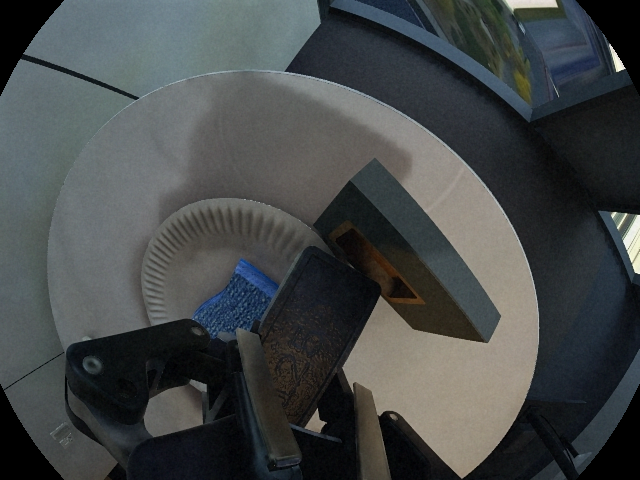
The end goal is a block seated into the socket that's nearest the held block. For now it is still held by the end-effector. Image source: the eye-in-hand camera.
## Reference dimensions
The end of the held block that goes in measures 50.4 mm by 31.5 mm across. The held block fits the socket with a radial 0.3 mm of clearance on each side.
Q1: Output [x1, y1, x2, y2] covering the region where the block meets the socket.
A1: [140, 140, 450, 450]
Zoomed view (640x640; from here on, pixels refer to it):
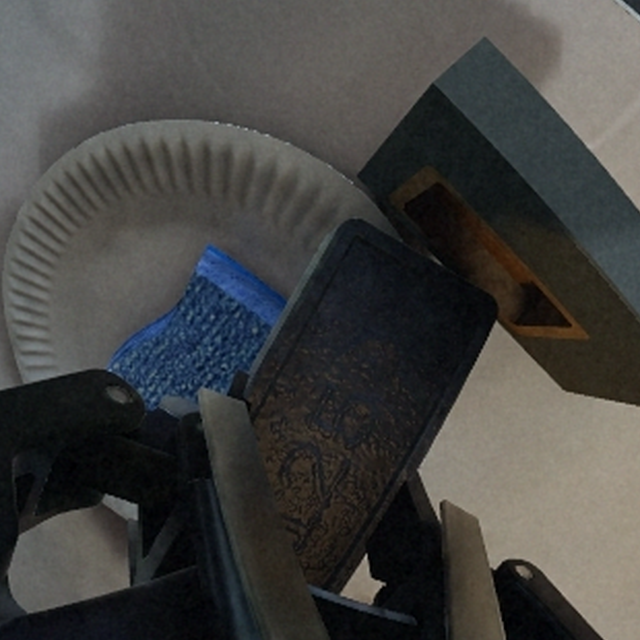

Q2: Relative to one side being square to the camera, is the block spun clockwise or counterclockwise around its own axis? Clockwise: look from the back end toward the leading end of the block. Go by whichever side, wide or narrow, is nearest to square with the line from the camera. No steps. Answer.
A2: clockwise

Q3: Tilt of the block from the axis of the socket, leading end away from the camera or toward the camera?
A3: toward

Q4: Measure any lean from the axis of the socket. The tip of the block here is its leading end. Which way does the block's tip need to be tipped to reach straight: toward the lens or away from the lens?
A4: Away from the lens, by 6°.

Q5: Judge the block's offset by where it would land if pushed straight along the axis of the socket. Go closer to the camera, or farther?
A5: Closer.

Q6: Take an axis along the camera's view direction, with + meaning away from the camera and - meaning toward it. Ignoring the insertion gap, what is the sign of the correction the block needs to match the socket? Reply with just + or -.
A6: -

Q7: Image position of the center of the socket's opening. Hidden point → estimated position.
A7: (482, 263)

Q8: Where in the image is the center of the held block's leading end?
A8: (414, 261)

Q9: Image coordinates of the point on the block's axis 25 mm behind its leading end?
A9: (373, 337)

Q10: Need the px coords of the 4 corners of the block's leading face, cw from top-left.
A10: (336, 227), (355, 212), (502, 299), (459, 298)

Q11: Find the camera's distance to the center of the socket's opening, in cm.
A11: 13.5 cm

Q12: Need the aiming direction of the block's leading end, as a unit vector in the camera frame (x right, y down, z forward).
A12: [0.48, -0.84, 0.25]

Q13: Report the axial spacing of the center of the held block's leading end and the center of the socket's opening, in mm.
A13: 8

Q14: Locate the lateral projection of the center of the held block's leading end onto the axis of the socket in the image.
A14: (463, 286)

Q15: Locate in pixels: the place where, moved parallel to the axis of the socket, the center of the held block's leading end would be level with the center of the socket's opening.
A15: (432, 241)
